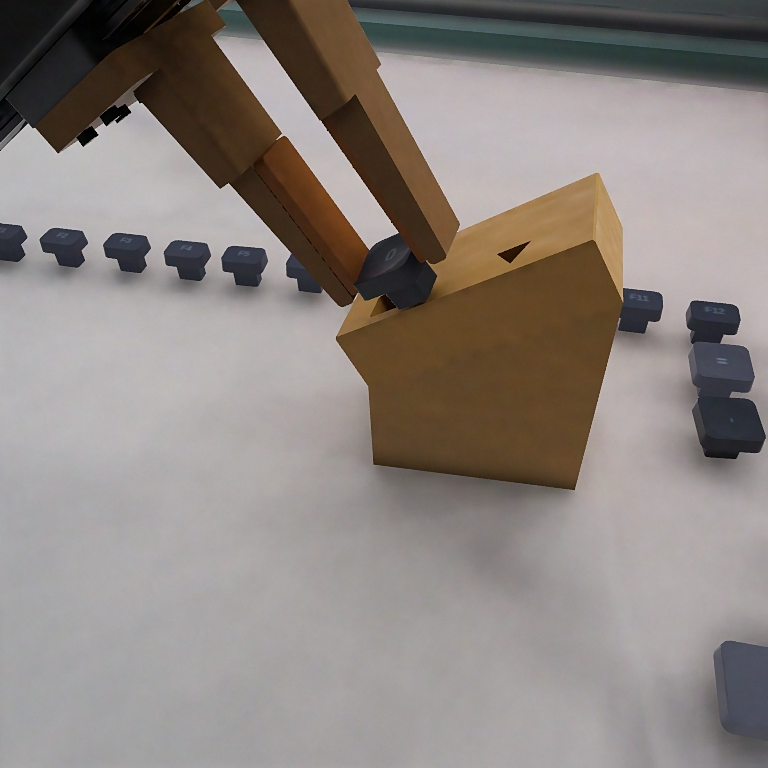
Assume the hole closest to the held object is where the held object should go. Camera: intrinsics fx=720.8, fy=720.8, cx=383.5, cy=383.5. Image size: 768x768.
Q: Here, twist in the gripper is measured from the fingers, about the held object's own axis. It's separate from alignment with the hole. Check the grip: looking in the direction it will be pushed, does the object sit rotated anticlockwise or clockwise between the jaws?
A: It sits rotated clockwise between the jaws.
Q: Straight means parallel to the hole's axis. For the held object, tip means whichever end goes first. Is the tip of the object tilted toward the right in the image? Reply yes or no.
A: yes
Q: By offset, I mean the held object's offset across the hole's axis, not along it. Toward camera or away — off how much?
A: 8.0 mm toward the camera.
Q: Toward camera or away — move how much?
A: 8.0 mm away from the camera.
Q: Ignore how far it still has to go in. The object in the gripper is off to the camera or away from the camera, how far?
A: To the camera, 8.0 mm.
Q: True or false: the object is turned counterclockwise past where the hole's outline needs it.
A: False
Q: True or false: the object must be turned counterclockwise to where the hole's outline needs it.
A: True
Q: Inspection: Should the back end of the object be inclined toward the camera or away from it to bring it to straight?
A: The back end should be inclined 4° away from the camera.
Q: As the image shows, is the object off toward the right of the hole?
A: Yes
